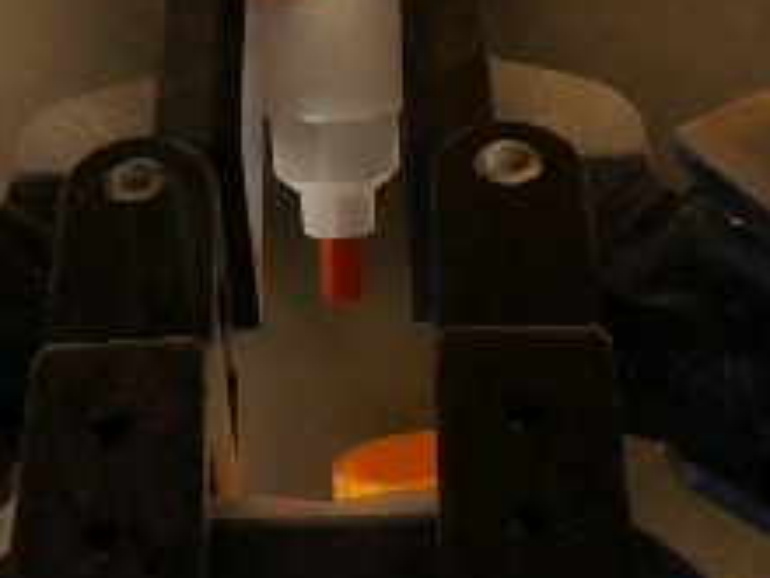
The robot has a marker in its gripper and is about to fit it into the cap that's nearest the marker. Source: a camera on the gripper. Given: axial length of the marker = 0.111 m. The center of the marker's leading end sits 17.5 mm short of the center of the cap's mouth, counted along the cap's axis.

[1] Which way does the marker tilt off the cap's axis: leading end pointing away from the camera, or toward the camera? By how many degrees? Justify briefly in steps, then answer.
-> If it were straight, the marker would be seen about 76° from end-on
It's seen about 76° from end-on
Its back end leans 76 - 76 = 0°
=> 0°
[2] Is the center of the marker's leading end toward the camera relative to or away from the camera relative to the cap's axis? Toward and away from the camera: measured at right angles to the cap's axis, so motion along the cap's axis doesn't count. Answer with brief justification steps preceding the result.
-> Leading end at [342, 300], cap at [409, 457]
Gap along the axis ≈ 17.5 mm
Pushed straight in, it lands at [365, 469]
Its miss has a component of 6.5 px toward the camera
Scale that way ≈ 3.22 px/mm
Offset = 6.5 / 3.22 = 2.0 mm
=> Toward
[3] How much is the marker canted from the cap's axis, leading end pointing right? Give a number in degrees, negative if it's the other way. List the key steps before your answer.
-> Leading end at [342, 300]
20 mm back along its center line: [332, 99]
If it were straight, that would be at [316, 100]
The difference has a component of 16.8 px right
At about 10.35 px/mm, that's 16.8 / 10.35 = 1.6 mm
Its back end leans asin(1.6 / 20) = 5° that way, so its leading end points left
=> -5
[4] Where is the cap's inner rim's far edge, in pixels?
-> [406, 437]
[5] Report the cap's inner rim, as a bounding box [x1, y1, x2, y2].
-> [347, 436, 473, 479]
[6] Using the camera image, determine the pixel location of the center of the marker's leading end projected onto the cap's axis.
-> [388, 289]
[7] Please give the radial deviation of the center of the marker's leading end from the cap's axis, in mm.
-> 5.0 mm
